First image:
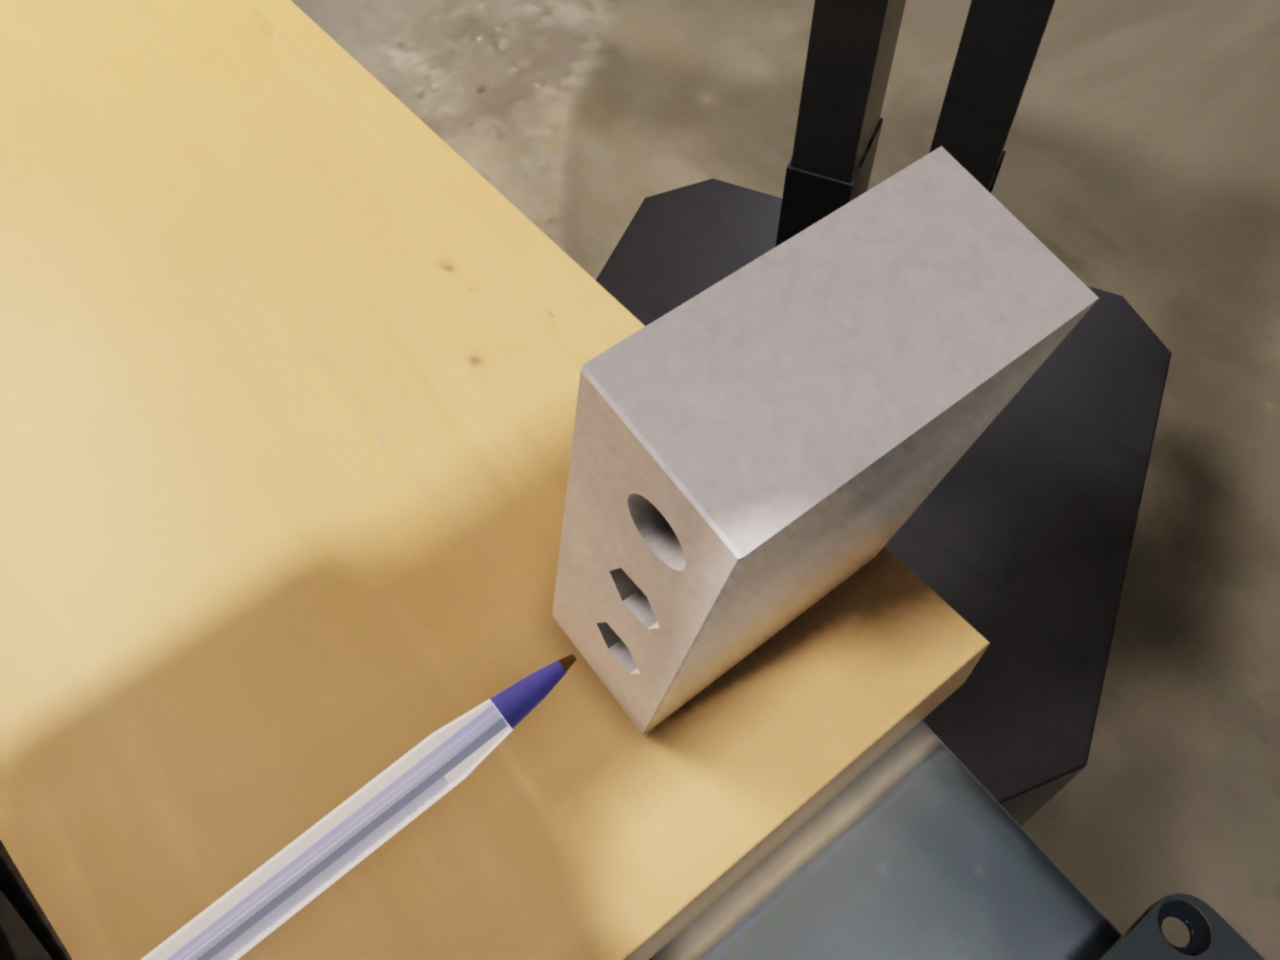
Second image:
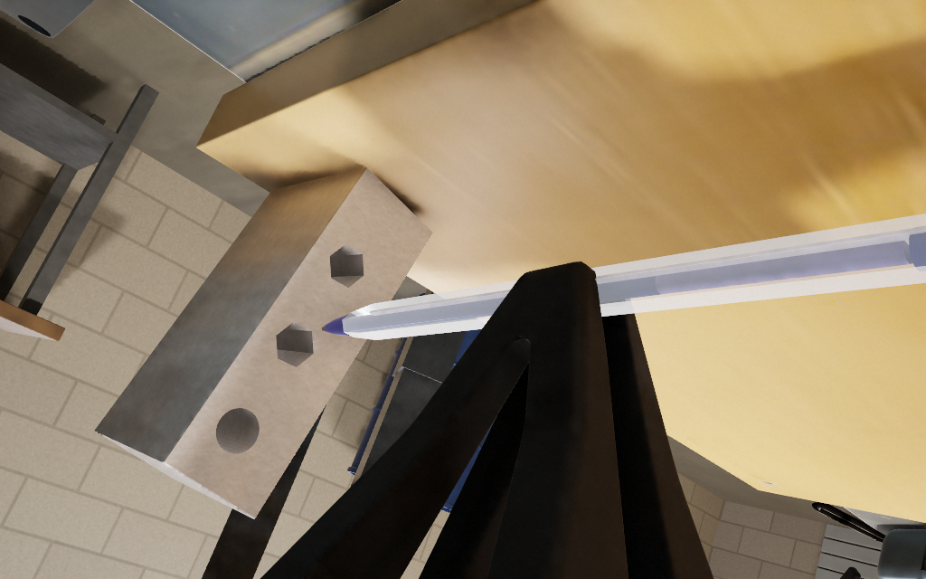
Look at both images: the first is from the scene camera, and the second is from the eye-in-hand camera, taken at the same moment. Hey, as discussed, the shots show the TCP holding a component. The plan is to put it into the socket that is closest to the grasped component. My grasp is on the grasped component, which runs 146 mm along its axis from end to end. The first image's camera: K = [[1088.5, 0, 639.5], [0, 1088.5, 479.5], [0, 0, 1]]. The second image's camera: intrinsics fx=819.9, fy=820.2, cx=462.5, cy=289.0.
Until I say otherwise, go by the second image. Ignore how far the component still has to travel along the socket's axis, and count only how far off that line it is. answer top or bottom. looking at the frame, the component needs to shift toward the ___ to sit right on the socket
bottom

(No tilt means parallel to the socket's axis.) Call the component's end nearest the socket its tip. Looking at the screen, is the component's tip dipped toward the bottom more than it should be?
Yes

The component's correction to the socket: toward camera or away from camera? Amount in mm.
Toward camera, 2 mm.

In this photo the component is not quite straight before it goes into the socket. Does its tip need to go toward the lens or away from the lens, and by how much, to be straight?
Away from the lens, 2°

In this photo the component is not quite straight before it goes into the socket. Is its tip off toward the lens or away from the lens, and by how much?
Toward the lens, 2°
